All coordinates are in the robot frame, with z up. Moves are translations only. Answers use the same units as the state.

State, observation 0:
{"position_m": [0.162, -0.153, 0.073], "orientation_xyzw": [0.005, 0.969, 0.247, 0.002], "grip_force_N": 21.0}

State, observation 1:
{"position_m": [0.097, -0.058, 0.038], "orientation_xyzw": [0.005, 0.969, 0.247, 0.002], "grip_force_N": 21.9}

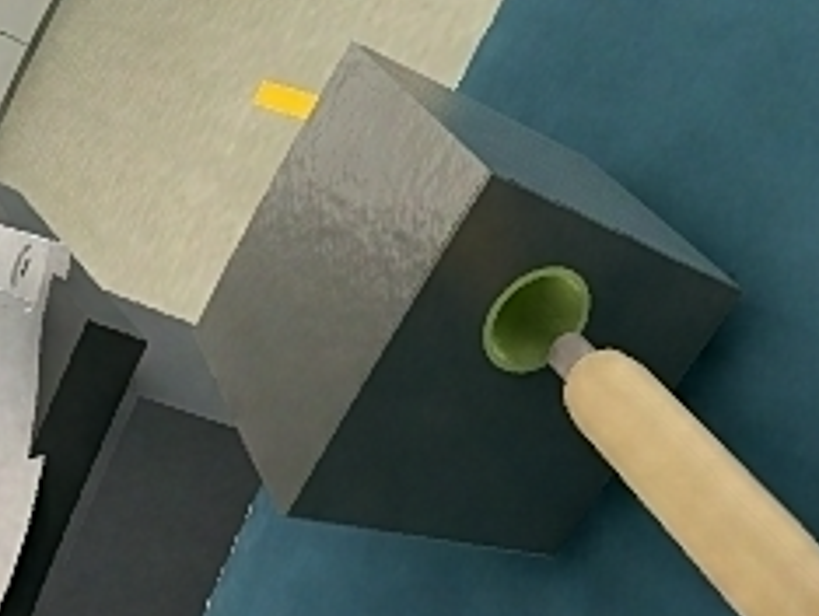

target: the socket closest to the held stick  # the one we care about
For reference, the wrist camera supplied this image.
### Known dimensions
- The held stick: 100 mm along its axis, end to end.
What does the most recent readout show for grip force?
21.9 N
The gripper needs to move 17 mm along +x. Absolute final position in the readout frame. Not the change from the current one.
[0.114, -0.058, 0.038]
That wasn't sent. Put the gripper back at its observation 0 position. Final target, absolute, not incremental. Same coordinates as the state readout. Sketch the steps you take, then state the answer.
Now at [0.097, -0.058, 0.038]
Move by [0.065, -0.095, 0.035]
x: 0.097 + 0.065 = 0.162
y: -0.058 - 0.095 = -0.153
z: 0.038 + 0.035 = 0.073
=> [0.162, -0.153, 0.073]
